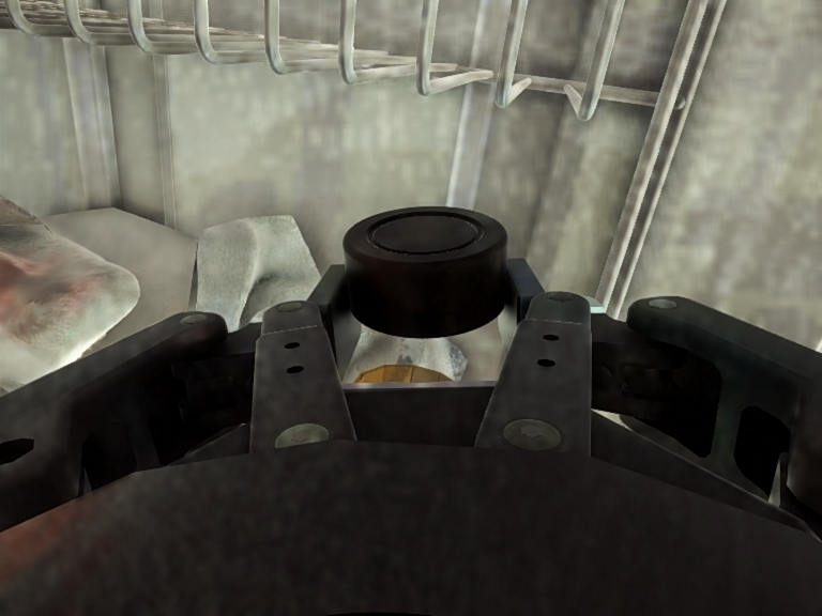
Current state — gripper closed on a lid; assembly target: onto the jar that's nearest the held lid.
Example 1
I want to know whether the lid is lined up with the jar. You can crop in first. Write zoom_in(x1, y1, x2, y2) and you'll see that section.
zoom_in(270, 180, 580, 490)
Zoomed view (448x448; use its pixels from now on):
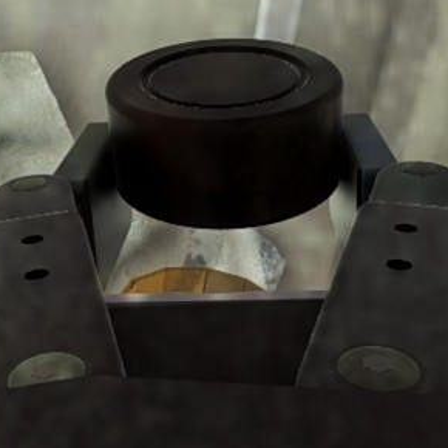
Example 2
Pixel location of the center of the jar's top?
(204, 314)
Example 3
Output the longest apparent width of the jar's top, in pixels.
179
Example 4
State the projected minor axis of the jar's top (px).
104
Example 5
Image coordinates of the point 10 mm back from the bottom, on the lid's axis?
(226, 122)
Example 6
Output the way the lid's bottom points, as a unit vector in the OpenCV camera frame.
[0.04, 0.88, 0.48]
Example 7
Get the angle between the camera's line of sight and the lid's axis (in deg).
62
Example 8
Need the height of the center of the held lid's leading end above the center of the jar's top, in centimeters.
3.43
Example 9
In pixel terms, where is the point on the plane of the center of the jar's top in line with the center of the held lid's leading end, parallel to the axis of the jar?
(203, 314)
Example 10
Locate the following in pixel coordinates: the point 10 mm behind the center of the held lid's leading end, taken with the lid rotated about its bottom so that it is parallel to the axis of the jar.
(235, 121)
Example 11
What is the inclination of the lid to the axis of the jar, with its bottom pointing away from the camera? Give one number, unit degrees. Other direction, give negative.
4
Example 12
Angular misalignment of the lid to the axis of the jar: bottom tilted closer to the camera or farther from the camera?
farther
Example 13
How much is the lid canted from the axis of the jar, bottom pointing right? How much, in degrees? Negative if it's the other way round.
10
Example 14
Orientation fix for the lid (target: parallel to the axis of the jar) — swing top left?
no
